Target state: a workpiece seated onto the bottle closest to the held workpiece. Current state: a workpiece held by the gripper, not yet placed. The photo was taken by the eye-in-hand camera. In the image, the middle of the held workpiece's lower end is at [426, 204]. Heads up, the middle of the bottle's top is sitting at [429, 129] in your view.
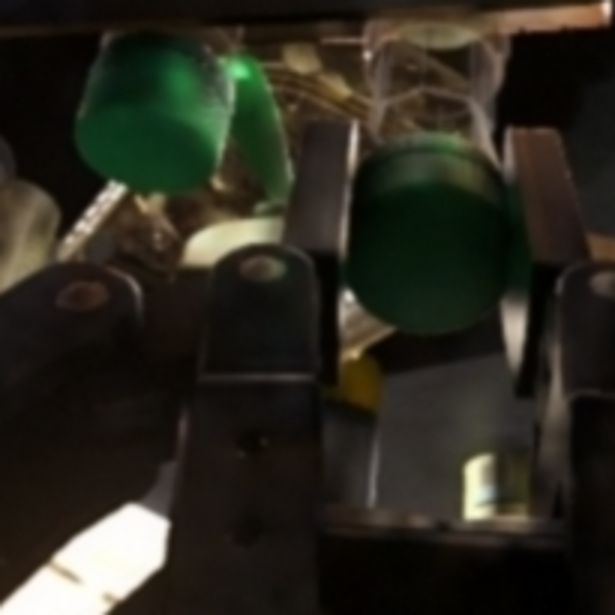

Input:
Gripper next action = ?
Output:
Tilt the workpiece's tail end 2° to the left and 25° away from the viewer, pivoting on its leading end. Then slide it straight on.
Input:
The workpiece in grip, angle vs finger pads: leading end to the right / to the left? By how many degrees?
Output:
0°
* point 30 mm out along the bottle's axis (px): [419, 285]
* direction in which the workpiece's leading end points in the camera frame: [0.06, -0.51, 0.86]
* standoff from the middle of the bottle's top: 15.3 mm
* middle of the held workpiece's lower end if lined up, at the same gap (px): [424, 204]
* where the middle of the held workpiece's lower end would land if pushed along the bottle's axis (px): [431, 129]
